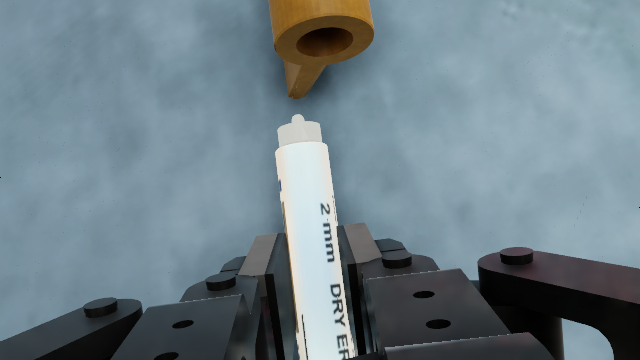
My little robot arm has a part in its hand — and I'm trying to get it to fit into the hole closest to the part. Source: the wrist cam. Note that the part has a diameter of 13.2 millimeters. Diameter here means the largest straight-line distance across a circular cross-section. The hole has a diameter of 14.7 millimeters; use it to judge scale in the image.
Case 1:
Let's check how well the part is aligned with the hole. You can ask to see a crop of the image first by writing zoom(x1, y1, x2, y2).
zoom(100, 0, 450, 350)
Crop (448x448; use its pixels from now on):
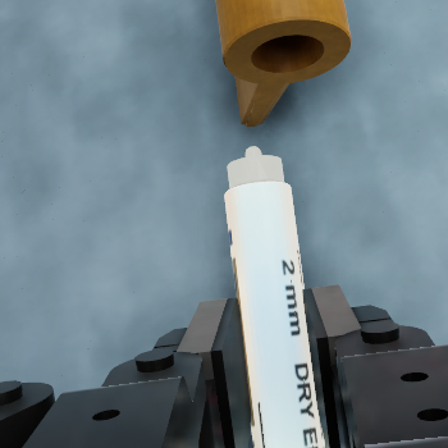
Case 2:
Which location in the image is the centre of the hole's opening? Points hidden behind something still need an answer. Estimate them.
x=287, y=54
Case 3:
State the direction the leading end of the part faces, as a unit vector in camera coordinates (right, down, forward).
[-0.12, -0.98, 0.18]
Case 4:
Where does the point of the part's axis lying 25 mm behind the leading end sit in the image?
x=267, y=270
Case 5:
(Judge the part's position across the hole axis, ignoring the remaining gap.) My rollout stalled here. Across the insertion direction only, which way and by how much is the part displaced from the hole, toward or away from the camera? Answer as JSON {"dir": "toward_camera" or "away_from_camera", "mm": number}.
{"dir": "away_from_camera", "mm": 4.3}
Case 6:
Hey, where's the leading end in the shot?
x=252, y=146
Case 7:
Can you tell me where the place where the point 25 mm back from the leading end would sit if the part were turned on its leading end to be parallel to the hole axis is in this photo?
x=268, y=268
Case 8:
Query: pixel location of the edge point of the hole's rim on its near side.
x=286, y=35
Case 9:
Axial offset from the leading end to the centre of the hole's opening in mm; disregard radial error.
16.4 mm
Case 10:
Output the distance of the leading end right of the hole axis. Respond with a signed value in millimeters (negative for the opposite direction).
-9.6
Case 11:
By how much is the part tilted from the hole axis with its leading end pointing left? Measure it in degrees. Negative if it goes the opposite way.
-1
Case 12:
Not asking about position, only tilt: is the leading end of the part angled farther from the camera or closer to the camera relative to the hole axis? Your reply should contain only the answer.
closer
